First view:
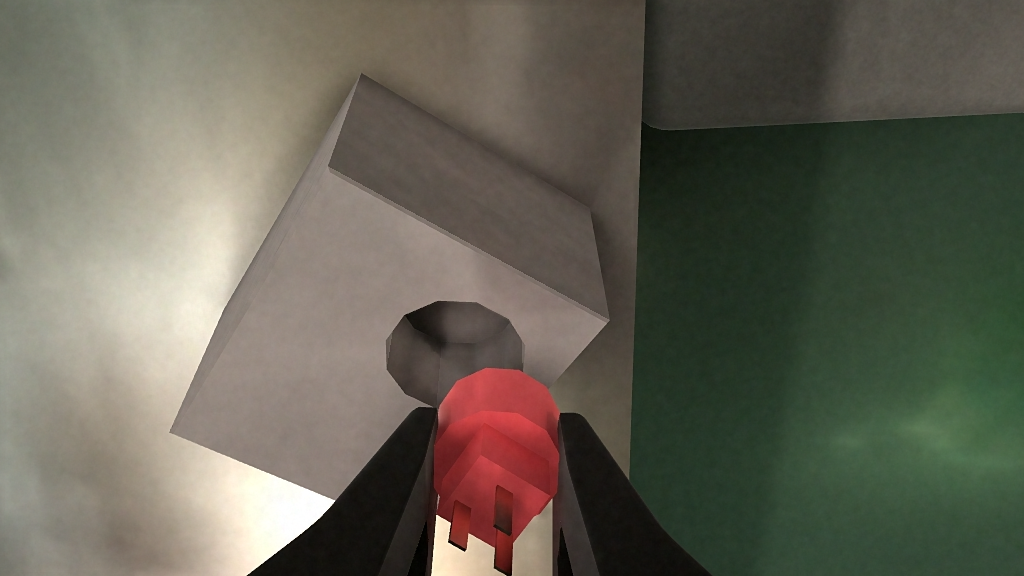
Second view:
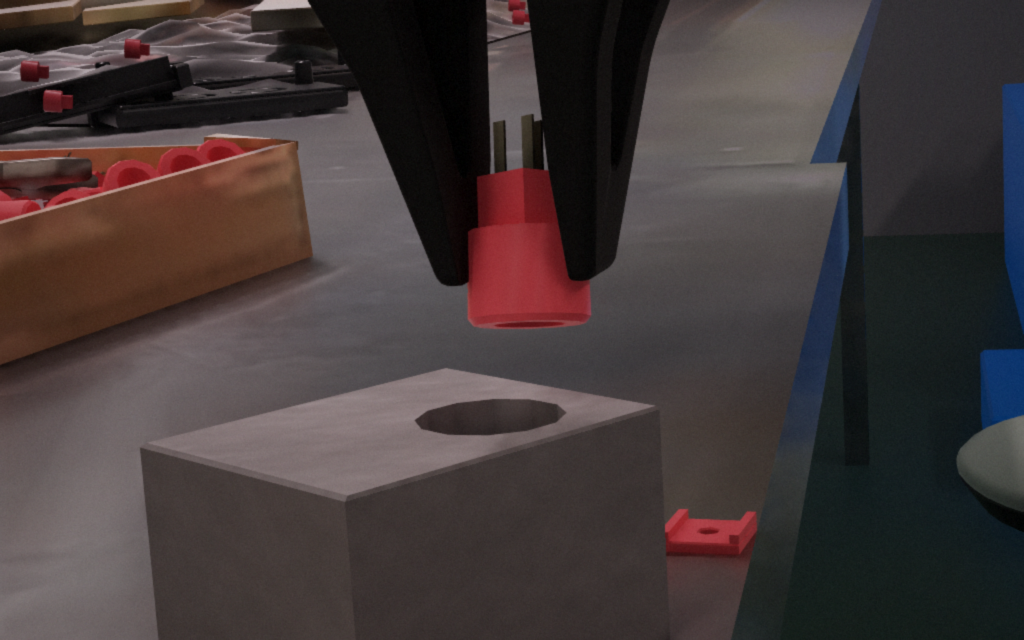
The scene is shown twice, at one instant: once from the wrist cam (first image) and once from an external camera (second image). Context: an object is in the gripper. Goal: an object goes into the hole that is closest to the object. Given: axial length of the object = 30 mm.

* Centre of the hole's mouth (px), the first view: (455, 357)
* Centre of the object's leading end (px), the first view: (499, 420)
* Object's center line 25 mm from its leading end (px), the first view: (491, 522)
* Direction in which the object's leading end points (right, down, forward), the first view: [0.02, -0.33, 0.95]
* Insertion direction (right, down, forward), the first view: [-0.01, -0.56, 0.83]
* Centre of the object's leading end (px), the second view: (529, 324)
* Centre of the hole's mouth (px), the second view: (490, 416)
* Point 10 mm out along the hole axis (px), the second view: (486, 348)
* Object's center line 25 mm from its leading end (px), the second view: (524, 150)
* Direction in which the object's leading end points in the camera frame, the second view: [0.03, 1.00, -0.08]
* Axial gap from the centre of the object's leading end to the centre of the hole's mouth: 14 mm
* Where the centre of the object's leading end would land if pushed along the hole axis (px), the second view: (535, 417)
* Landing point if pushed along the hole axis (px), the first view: (499, 359)

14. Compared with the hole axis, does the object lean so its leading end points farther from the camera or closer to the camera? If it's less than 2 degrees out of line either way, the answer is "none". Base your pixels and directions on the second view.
Closer

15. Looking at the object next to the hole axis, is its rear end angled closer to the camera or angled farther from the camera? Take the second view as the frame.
Farther

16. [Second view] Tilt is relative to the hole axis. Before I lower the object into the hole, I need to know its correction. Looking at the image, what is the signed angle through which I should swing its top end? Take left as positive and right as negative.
2°

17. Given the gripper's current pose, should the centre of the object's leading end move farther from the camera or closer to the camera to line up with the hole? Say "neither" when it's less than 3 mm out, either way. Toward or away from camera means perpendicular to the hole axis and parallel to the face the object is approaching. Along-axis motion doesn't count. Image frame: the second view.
neither

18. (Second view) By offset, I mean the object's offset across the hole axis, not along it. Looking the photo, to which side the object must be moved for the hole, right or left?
Left

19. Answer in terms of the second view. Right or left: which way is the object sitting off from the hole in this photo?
right
